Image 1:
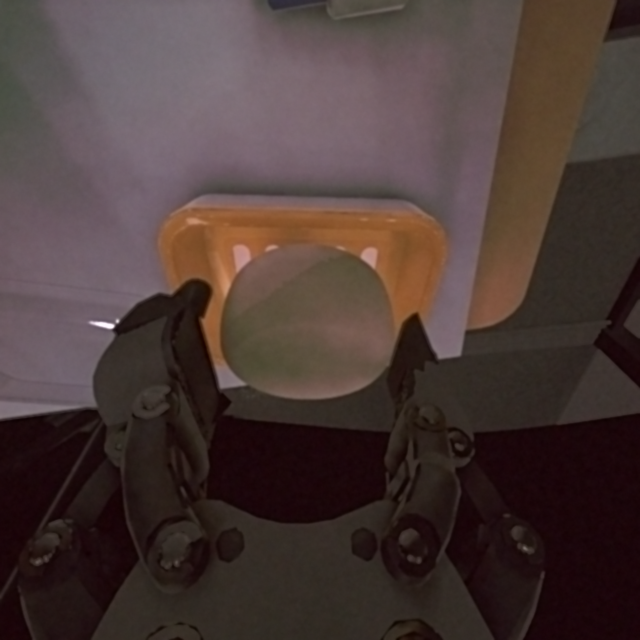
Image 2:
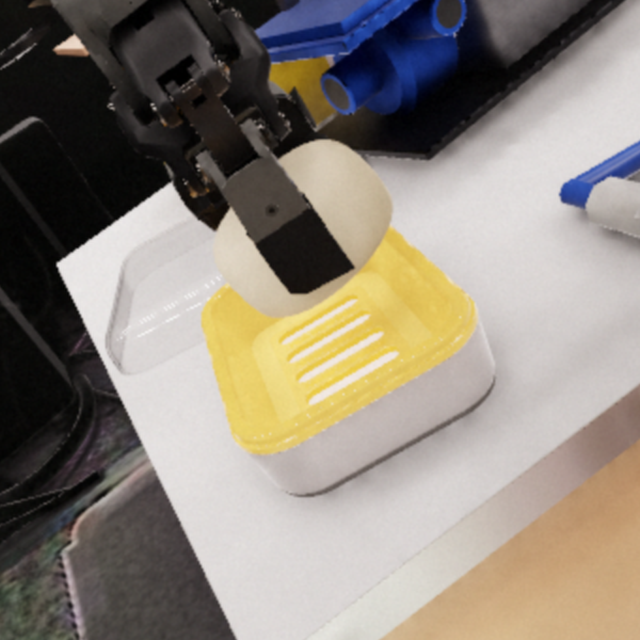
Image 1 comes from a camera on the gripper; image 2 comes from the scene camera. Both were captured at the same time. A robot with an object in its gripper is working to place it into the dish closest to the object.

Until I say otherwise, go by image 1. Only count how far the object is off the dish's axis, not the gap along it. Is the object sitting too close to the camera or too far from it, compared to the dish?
Too close
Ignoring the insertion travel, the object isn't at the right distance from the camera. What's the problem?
It's too close to the camera.
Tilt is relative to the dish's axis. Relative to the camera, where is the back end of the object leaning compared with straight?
Away from the camera
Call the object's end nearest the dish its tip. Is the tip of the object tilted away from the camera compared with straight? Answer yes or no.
no
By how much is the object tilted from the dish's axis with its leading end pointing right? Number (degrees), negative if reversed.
+1
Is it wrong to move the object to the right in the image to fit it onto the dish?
Yes
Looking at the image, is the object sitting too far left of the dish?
No
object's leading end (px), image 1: [308, 301]
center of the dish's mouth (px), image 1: [305, 306]
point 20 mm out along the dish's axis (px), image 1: [305, 332]
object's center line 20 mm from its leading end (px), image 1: [308, 339]
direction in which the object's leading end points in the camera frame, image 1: [-0.01, -0.79, 0.62]
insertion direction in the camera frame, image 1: [-0.03, -0.63, 0.78]
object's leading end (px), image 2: [325, 255]
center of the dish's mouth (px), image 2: [310, 306]
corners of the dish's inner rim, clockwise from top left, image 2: [204, 300], [355, 207], [468, 314], [248, 441]
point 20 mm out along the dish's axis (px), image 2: [287, 266]
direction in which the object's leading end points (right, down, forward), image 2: [0.69, 0.62, 0.37]
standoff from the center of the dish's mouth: 16.3 mm
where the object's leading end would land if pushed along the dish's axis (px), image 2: [344, 287]
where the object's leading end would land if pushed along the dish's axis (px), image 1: [308, 281]
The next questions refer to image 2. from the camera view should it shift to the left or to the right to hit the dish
to the left
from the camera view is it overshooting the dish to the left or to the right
to the right
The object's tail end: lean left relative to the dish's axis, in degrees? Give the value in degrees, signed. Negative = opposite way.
+13
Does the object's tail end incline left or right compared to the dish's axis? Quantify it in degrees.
13° left
